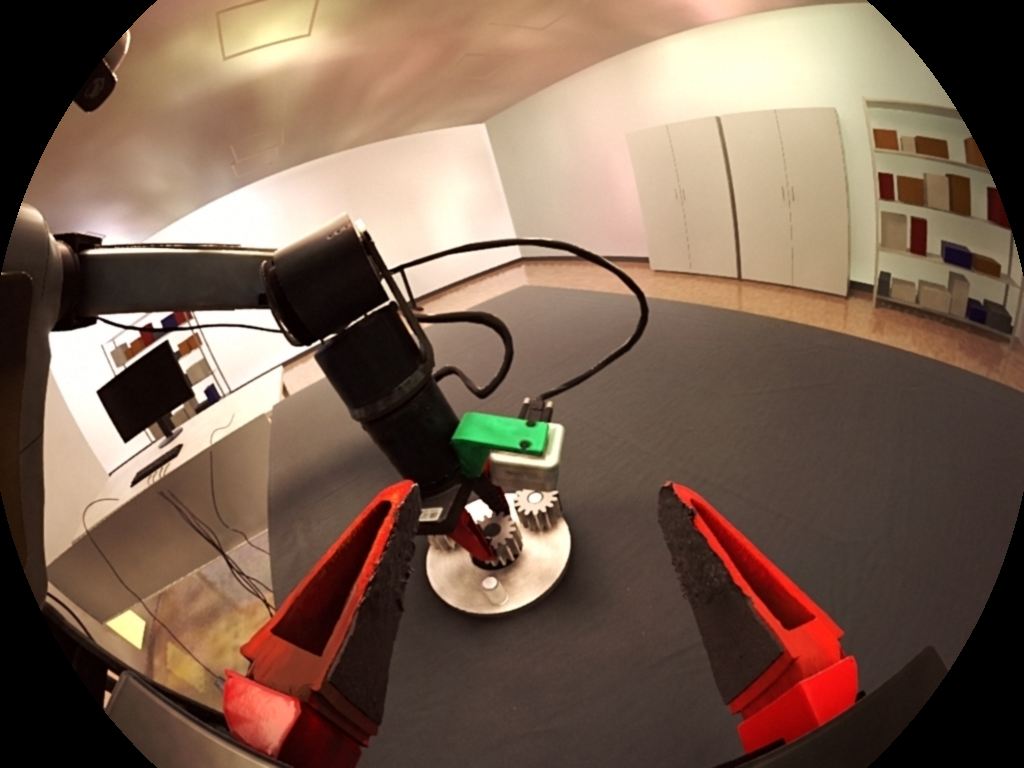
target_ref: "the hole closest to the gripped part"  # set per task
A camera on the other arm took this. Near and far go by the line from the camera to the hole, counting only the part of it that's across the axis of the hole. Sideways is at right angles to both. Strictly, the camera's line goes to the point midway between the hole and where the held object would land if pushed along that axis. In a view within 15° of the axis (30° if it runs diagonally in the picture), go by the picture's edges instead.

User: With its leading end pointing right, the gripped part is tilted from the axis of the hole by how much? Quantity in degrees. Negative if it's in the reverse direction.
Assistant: 1
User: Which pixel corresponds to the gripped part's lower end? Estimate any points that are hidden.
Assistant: [500, 546]
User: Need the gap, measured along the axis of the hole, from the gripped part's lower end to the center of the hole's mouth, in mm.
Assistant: 7.8 mm
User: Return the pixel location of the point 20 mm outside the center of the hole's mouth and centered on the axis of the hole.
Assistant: [489, 534]
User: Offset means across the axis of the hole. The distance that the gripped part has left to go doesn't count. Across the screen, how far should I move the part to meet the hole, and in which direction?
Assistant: 4.5 mm to the left
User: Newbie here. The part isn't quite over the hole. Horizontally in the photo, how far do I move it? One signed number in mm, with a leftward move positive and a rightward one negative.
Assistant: +4.5 mm
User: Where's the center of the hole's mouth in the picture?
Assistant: [495, 547]
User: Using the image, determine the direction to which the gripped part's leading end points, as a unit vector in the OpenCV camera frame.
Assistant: [0.25, 0.84, 0.47]
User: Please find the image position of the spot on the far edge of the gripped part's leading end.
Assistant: [492, 530]
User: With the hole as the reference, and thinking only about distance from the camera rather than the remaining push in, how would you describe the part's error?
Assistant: Closer to the camera than the target
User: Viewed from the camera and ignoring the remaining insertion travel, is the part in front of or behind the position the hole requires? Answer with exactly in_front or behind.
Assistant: in_front
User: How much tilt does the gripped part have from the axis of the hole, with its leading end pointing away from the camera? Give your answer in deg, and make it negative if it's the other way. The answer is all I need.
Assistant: 1
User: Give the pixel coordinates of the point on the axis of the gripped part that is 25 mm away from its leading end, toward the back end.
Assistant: [492, 530]
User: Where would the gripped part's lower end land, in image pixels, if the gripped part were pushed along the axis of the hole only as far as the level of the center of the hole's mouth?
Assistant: [502, 551]
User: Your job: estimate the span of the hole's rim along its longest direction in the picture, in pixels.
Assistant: 55 px
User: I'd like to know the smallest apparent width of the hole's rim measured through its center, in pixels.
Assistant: 42 px
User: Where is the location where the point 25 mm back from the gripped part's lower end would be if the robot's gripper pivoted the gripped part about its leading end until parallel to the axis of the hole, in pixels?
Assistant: [492, 529]
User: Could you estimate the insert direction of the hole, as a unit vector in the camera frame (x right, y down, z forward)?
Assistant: [0.25, 0.85, 0.46]
